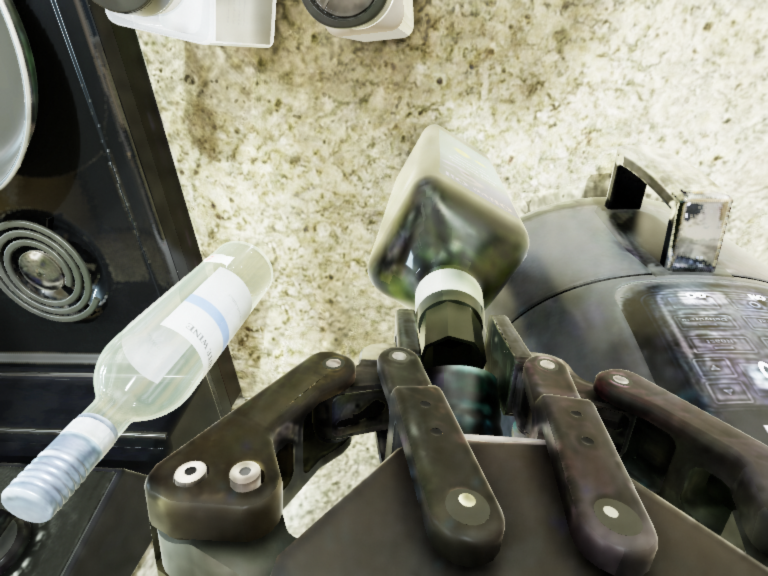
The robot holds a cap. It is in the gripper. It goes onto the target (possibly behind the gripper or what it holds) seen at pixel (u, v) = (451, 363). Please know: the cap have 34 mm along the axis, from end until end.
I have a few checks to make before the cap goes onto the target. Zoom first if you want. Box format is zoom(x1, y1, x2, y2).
zoom(380, 330, 510, 460)
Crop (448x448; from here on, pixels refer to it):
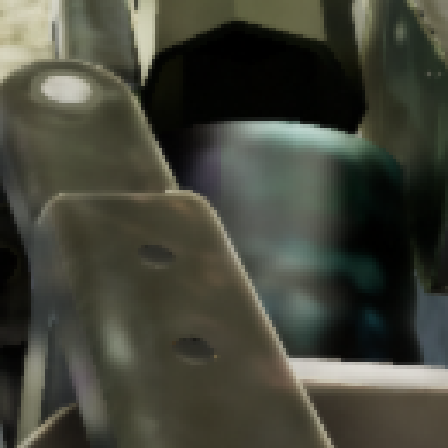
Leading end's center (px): (252, 184)
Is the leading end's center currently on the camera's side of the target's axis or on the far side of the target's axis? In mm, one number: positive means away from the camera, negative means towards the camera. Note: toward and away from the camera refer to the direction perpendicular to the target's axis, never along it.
0
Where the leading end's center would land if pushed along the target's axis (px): (249, 119)
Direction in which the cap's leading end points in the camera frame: [0.05, -0.82, 0.57]
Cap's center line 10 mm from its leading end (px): (256, 278)
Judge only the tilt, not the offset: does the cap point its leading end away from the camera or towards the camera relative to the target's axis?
Towards
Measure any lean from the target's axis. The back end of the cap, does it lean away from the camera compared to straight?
Yes
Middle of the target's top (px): (246, 116)
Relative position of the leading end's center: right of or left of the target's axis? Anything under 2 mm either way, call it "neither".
neither
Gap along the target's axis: 11 mm
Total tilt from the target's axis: 26.6°
